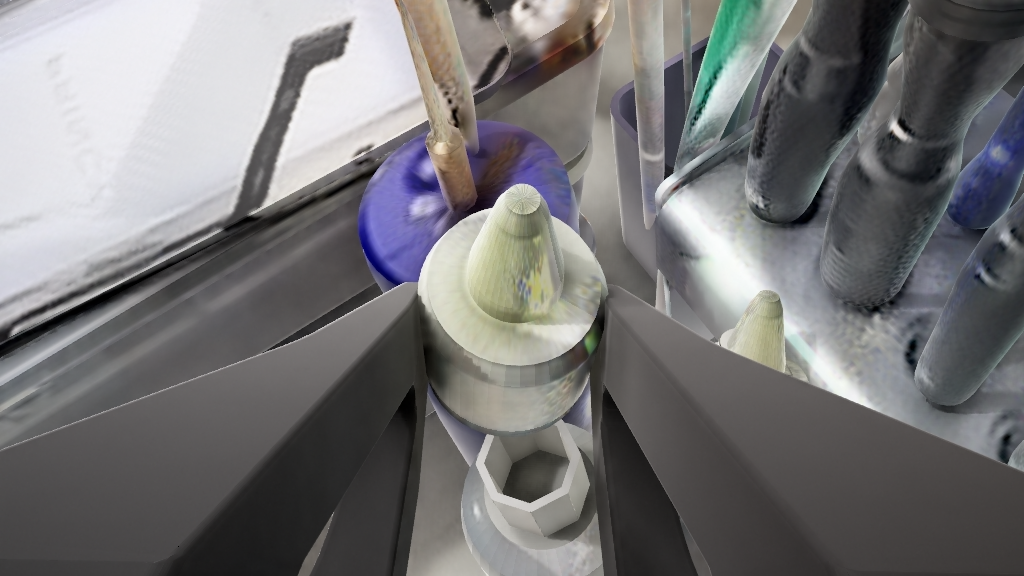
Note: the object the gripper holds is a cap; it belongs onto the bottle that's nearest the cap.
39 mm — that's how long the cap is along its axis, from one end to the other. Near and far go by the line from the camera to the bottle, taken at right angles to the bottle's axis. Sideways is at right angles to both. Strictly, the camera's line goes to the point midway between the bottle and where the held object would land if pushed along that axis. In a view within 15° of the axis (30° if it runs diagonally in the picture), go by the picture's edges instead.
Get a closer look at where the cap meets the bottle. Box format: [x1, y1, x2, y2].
[190, 66, 700, 576]
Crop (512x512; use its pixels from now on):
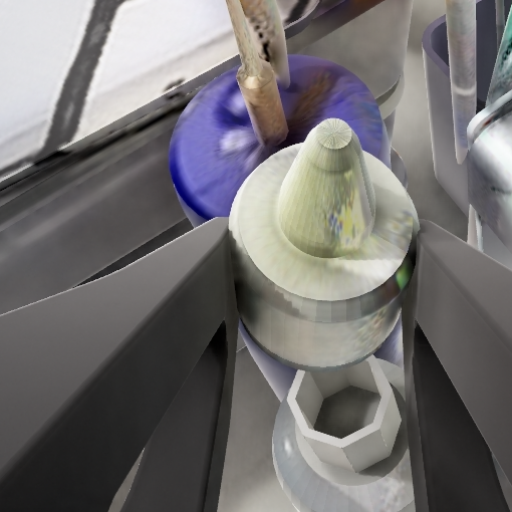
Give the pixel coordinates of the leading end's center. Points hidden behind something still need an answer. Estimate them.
(317,293)
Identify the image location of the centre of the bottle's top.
(338,394)
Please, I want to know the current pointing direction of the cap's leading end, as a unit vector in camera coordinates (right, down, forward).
[-0.03, 0.47, 0.88]
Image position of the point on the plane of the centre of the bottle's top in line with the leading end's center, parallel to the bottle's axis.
(353,380)
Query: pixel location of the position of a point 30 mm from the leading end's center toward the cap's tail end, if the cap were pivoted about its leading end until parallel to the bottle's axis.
(269,176)
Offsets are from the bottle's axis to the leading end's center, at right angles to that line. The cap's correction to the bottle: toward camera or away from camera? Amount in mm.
Toward camera, 1 mm.
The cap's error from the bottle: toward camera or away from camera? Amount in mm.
Away from camera, 1 mm.
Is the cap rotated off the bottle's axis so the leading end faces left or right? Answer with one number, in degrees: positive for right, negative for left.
-10
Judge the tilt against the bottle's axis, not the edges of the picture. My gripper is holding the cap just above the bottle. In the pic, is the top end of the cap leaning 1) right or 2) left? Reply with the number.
1
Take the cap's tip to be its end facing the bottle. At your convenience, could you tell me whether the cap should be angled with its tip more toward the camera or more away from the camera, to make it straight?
Toward
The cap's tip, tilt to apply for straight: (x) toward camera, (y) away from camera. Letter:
x
